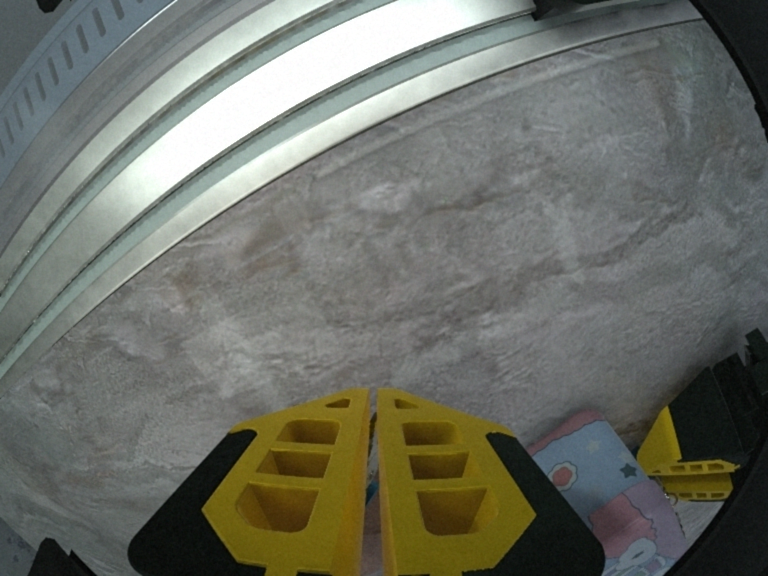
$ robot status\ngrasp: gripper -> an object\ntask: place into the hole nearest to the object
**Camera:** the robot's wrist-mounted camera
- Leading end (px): (366, 483)
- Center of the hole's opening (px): (363, 500)

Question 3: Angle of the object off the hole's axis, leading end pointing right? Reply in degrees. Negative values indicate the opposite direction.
1

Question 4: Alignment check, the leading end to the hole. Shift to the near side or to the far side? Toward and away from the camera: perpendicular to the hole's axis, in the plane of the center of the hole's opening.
Far side
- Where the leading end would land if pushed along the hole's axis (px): (362, 506)

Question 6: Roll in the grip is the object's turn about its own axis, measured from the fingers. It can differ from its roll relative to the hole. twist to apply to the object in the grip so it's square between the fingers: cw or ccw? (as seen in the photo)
ccw

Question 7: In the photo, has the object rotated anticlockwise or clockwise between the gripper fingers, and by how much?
It has rotated 25° clockwise between the fingers.

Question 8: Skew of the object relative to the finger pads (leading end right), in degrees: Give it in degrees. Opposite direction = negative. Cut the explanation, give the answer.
-6
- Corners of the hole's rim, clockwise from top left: (368, 483), (378, 487), (357, 518), (347, 513)
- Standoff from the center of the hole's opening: 14 mm
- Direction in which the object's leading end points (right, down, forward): [-0.11, 0.92, 0.37]
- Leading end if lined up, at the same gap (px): (367, 476)
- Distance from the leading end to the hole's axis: 3 mm
